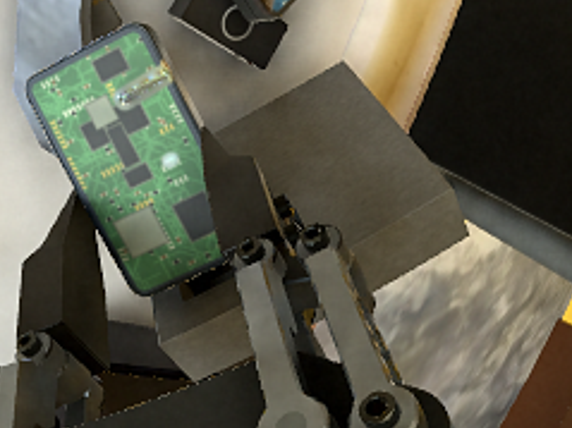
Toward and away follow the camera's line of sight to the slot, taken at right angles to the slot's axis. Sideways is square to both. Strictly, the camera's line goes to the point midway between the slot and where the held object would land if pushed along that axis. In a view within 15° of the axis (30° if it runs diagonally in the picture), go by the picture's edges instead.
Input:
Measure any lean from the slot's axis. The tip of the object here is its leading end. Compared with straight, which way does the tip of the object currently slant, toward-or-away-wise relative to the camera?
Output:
Toward the camera
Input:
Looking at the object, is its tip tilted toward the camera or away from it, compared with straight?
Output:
toward
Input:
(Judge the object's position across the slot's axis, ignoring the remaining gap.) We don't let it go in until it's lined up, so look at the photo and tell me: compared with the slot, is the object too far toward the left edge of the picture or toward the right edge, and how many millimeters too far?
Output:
Toward the left edge, 12 mm
